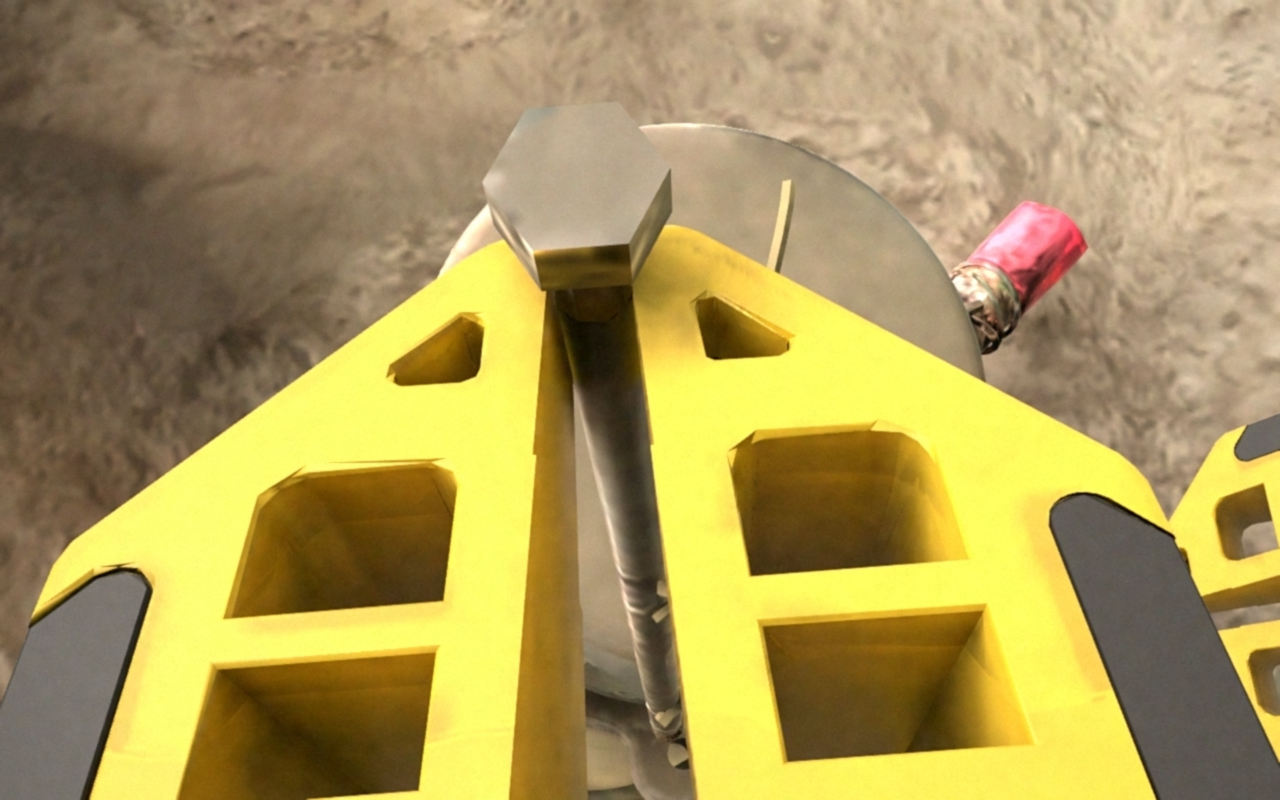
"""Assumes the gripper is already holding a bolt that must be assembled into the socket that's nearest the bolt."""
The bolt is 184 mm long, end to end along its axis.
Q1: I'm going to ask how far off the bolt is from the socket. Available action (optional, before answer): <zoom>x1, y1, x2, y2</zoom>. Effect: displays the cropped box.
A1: <zoom>580, 630, 750, 800</zoom>
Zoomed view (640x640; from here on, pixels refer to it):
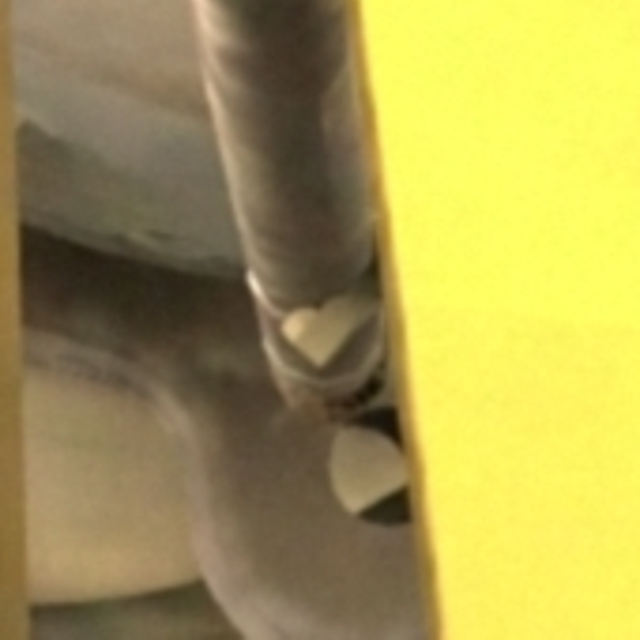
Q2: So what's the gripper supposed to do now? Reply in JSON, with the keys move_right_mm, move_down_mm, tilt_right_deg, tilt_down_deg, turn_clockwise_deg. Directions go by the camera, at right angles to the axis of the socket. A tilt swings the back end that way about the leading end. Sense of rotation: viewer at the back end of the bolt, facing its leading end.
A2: {"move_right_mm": 6.7, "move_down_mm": 2.1, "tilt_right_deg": 11, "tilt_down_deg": 3, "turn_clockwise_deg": 0}
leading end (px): [330, 366]
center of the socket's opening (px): [387, 466]
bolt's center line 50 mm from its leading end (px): [290, 138]
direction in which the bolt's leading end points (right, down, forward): [0.05, 0.38, 0.92]
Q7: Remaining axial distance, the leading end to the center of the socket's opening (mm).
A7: Hard to tell from nearly end-on: roughly 12 to 41 mm. A look from the side would settle it.
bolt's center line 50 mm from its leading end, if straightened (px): [538, 218]
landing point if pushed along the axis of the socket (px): [255, 420]
